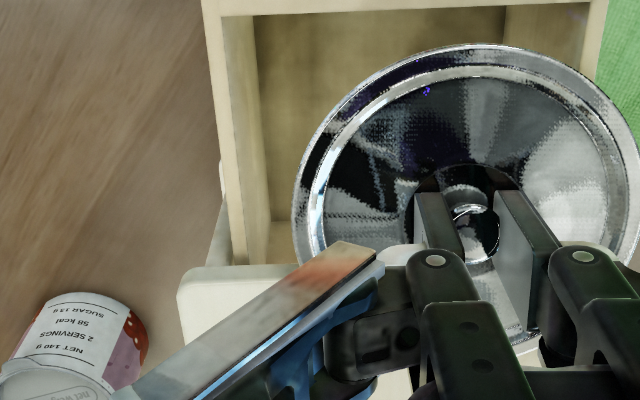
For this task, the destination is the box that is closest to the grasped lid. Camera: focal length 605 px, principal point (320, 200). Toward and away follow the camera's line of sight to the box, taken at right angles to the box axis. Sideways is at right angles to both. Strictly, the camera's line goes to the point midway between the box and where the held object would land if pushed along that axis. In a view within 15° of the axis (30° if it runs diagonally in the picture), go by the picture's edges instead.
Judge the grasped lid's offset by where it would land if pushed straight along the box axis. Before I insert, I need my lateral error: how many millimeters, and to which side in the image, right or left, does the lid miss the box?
15.1 mm, right

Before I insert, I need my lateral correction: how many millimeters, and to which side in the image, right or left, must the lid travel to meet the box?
15.1 mm, left

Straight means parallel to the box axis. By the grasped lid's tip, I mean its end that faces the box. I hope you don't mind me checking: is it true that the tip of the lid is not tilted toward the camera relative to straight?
Yes

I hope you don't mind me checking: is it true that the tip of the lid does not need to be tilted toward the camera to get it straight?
No

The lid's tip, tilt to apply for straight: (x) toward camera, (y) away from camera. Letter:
x
